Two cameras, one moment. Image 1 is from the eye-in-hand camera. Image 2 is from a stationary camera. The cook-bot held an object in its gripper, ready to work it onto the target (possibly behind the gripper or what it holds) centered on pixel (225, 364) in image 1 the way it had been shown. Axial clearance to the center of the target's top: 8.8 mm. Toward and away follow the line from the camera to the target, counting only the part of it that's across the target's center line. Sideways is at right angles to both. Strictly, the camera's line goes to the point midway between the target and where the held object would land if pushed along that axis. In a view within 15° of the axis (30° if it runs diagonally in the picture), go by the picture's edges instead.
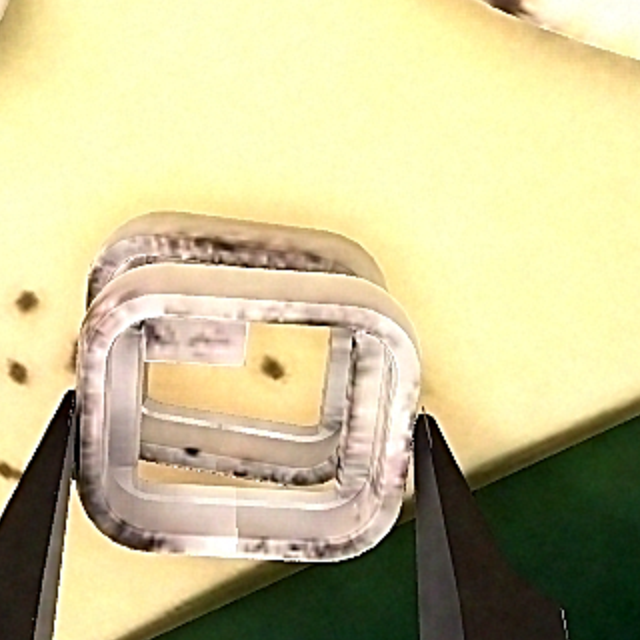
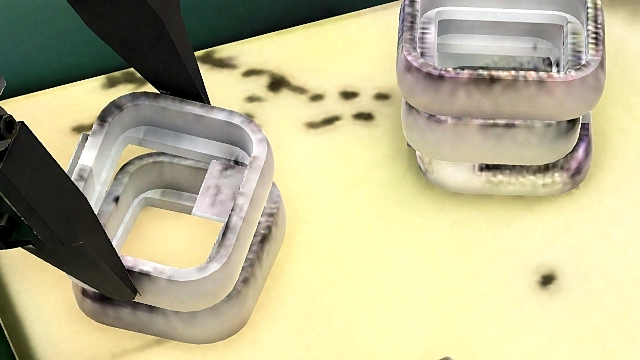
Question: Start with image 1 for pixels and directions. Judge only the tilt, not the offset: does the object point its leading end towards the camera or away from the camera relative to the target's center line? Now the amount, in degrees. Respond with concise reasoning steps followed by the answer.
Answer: Leading end at (243, 400)
10 mm back along its center line: (246, 429)
If it were straight, that would be at (231, 430)
The difference has a component of 7.0 px towards the camera
At about 6.08 px/mm, that's 7.0 / 6.08 = 1.2 mm
Its rear end leans asin(1.2 / 10) = 7° that way, so its leading end points away from the camera
=> Away, 7°

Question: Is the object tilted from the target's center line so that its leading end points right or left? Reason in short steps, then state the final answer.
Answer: Leading end at (243, 400)
10 mm back along its center line: (246, 429)
If it were straight, that would be at (231, 430)
The difference has a component of 13.3 px right
At about 6.98 px/mm, that's 13.3 / 6.98 = 1.9 mm
Its rear end leans asin(1.9 / 10) = 11° that way, so its leading end points left
=> Left

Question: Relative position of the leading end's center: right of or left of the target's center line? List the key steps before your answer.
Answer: Leading end at (243, 400), target at (225, 364)
Gap along the axis ≈ 8.8 mm
Pushed straight on, it lands at (253, 376)
Its miss has a component of 30.3 px right
Scale that way ≈ 6.21 px/mm
Offset = 30.3 / 6.21 = 4.9 mm
=> Right

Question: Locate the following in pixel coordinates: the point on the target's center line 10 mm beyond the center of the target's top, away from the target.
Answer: (212, 391)

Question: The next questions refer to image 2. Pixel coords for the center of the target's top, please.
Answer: (179, 226)

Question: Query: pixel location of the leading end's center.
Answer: (166, 211)

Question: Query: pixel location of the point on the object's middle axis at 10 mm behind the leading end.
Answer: (163, 187)

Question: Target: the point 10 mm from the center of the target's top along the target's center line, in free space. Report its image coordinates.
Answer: (177, 195)

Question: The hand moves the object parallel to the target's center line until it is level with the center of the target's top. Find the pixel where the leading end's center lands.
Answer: (167, 239)

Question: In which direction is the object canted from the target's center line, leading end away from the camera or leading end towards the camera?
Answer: Away

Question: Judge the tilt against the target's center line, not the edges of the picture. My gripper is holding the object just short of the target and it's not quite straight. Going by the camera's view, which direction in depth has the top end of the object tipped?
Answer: Toward the camera

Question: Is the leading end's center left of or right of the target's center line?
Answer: Left
